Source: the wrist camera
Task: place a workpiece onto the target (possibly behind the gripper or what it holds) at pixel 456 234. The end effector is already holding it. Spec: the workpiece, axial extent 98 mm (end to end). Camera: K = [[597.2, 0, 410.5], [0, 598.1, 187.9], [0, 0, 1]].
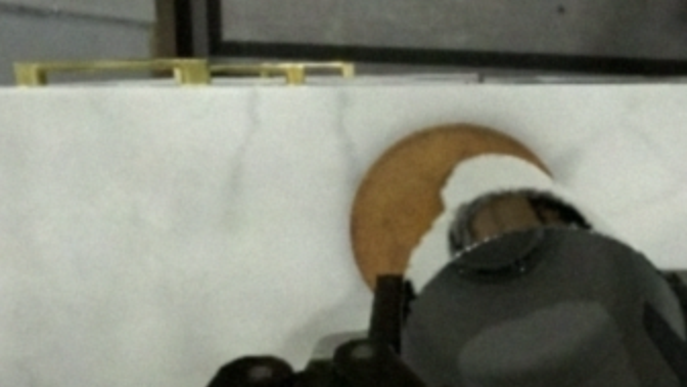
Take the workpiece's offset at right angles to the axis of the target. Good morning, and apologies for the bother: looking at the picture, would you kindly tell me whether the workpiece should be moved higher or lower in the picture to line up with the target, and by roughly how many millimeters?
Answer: Lower, by 16 mm
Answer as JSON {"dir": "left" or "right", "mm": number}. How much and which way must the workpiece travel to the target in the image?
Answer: {"dir": "left", "mm": 14}
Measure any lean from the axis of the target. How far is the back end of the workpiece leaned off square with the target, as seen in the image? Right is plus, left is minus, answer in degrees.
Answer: 7.0°
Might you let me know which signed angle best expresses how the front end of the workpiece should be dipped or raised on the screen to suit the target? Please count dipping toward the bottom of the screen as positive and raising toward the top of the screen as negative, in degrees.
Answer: +5.6°
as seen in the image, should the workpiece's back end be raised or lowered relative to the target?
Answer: it should be raised.
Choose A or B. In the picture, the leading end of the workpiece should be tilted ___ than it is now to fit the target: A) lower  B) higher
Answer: A
